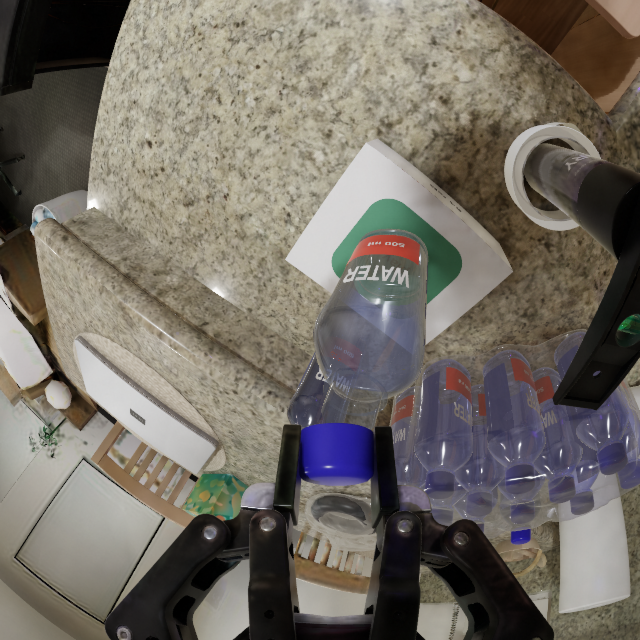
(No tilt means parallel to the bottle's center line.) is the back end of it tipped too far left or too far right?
right

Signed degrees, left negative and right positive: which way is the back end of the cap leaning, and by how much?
+16°

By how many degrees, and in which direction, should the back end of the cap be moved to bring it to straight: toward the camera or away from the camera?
13°, toward the camera

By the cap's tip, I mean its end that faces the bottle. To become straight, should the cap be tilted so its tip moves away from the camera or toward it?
It should be tilted so its tip moves away from the camera.

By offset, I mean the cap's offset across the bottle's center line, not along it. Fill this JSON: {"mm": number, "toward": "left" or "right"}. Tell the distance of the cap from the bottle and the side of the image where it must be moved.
{"mm": 2, "toward": "right"}

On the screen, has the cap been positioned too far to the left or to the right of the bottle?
It has been positioned too far to the left.

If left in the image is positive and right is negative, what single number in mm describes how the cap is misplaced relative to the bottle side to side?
+2 mm

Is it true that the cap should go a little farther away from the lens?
Yes

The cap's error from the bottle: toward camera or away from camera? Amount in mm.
Toward camera, 4 mm.

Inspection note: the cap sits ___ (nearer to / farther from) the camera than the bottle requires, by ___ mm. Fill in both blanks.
Nearer to, 4 mm
